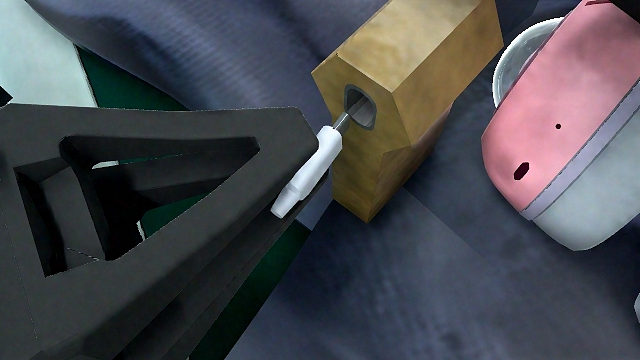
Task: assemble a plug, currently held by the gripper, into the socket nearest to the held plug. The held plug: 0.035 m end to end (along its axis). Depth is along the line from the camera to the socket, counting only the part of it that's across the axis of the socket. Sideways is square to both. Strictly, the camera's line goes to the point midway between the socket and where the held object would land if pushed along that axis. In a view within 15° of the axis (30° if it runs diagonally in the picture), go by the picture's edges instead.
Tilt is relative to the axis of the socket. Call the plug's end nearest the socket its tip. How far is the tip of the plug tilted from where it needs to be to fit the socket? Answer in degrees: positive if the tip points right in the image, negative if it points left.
-8°
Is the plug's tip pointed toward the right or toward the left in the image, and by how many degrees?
Toward the left, 8°
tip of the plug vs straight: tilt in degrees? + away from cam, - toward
-2°
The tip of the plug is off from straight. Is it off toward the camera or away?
toward
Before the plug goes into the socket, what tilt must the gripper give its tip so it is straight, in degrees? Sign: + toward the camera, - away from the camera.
-2°
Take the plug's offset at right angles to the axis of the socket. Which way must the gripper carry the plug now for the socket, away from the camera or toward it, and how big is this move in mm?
Toward the camera, 6 mm.
